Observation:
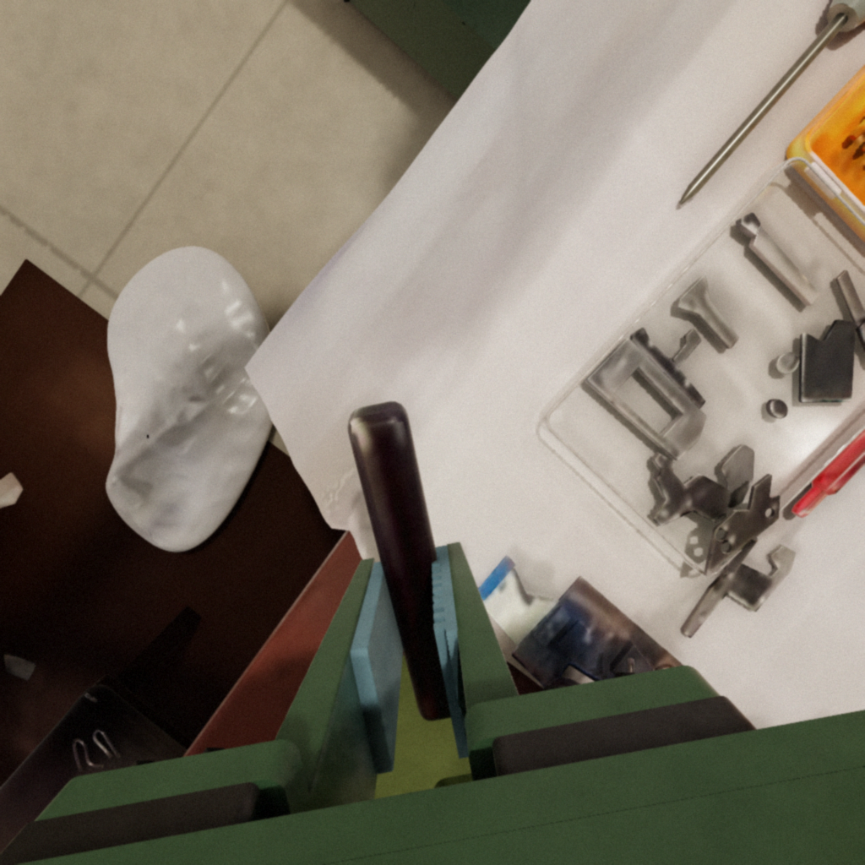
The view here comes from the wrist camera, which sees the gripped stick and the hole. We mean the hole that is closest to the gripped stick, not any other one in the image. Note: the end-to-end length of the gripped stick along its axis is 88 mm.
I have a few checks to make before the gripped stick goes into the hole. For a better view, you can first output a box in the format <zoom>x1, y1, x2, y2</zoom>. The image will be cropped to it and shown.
<zoom>330, 435, 760, 865</zoom>
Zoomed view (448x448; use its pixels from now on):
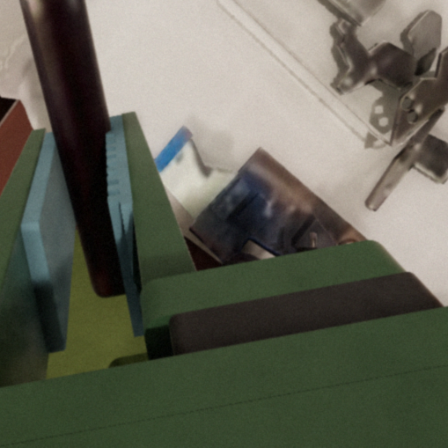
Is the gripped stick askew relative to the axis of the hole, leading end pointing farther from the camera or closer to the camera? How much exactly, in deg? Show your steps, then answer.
If it were straight, the gripped stick would be seen about 57° from end-on
It's seen about 42° from end-on
Its tail end leans 57 - 42 = 15° closer to the camera, so its leading end points farther from the camera
So: Farther, 15°
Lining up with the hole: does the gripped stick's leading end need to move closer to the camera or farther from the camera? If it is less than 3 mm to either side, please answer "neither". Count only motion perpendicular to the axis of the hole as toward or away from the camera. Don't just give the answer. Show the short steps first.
Leading end at [118, 285], hole at [135, 371]
Gap along the axis ≈ 17.5 mm
Pushed straight in, it lands at [130, 346]
Its miss has a component of 25.4 px farther from the camera
Scale that way ≈ 2.86 px/mm
Offset = 25.4 / 2.86 = 8.9 mm
So: Closer
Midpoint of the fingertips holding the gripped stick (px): [92, 170]
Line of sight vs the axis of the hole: 51°
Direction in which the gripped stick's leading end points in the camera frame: [0.17, 0.91, 0.38]
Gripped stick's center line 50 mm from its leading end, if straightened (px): [80, 100]
